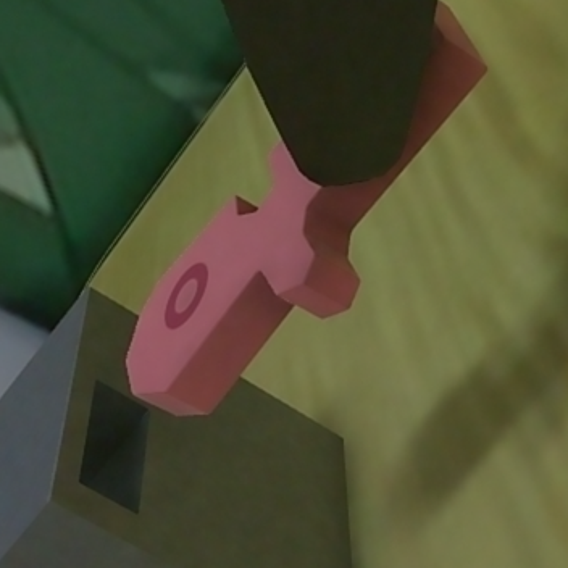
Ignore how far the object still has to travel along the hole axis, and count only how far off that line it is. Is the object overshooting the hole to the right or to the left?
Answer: left
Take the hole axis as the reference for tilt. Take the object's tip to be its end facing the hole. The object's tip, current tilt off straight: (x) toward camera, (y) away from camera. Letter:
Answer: x
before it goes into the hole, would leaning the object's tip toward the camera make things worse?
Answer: yes
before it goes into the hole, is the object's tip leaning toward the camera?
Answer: yes
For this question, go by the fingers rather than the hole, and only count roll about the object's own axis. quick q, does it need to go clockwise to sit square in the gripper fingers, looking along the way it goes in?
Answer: yes
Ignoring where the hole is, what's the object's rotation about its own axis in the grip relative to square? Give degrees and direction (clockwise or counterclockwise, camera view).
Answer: 8° counterclockwise
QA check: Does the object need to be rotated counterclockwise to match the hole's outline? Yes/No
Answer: No
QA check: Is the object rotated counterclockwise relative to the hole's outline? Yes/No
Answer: Yes
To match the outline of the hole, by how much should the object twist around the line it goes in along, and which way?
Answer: Clockwise, 9°.
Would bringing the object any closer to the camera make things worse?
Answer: Yes
